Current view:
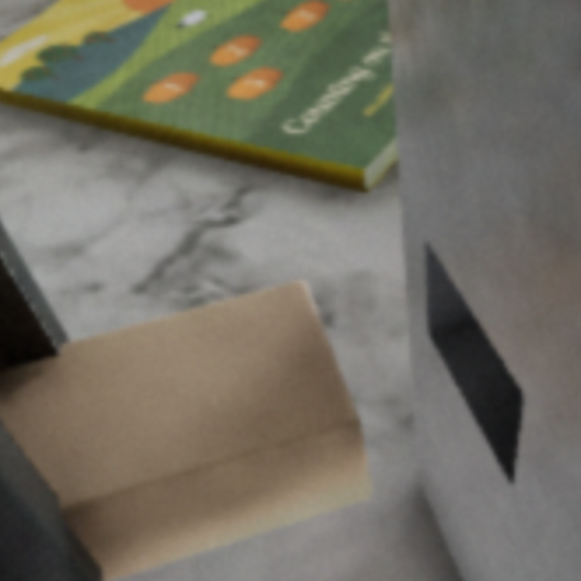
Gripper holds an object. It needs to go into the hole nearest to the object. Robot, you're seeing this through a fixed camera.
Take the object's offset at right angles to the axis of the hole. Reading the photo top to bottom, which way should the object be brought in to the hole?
Toward the bottom
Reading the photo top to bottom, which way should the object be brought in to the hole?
Toward the bottom
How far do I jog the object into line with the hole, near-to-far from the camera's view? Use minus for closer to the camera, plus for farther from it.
-6.4 mm
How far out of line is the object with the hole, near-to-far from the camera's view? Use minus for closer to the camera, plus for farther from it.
+6.4 mm
